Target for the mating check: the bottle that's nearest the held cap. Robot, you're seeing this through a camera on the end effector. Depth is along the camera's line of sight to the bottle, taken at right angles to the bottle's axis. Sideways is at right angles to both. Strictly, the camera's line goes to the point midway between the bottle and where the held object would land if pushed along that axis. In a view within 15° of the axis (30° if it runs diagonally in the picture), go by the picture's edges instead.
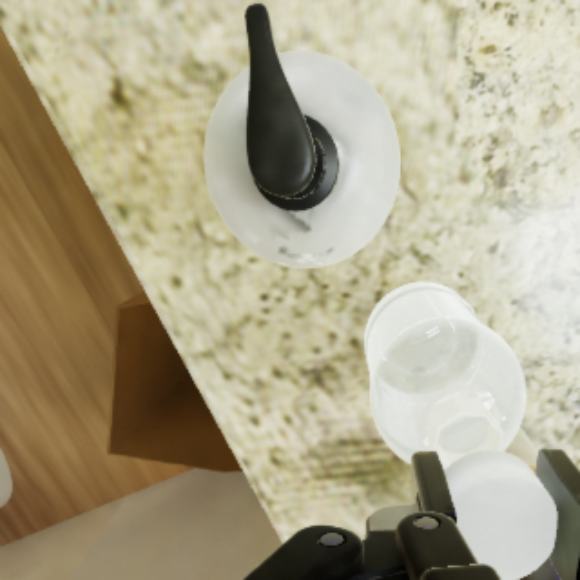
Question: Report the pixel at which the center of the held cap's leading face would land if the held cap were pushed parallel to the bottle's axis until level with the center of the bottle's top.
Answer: (460, 443)

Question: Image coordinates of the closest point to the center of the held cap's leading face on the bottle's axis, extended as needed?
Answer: (495, 502)

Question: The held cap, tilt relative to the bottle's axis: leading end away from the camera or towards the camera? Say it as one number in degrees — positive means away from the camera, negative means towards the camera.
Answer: 4

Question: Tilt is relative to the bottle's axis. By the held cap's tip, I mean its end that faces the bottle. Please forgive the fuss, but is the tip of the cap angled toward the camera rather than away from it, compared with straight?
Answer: No

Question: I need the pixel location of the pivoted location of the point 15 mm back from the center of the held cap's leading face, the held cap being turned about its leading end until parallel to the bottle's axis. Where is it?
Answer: (497, 530)

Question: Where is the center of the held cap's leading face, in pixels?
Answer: (485, 502)

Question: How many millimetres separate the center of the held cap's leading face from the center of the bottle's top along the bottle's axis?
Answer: 40.8 mm

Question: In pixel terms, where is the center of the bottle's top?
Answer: (468, 444)

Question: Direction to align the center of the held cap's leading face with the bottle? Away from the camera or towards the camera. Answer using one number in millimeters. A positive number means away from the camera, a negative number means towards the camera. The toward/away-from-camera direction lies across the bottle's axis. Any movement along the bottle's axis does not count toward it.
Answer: 1.3

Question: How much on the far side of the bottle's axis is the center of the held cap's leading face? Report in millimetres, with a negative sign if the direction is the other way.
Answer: -1.3
